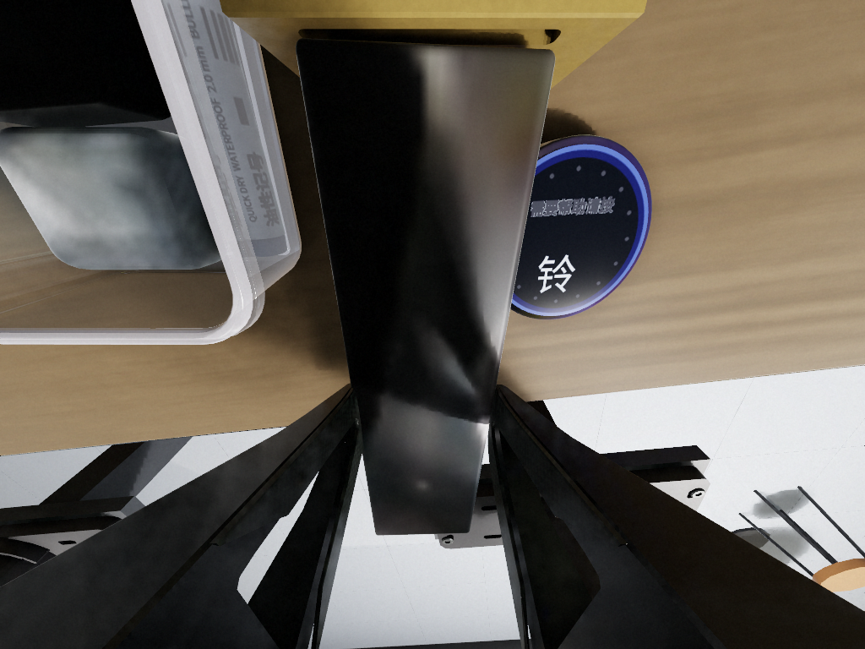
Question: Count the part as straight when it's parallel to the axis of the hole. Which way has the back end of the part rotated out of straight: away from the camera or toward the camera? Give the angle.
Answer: Away from the camera, 2°
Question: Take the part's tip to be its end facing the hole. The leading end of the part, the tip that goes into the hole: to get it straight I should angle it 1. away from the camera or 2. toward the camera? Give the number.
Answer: 1
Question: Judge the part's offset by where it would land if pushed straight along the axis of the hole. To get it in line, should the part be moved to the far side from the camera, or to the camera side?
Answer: To the far side from the camera, 3.1 mm.
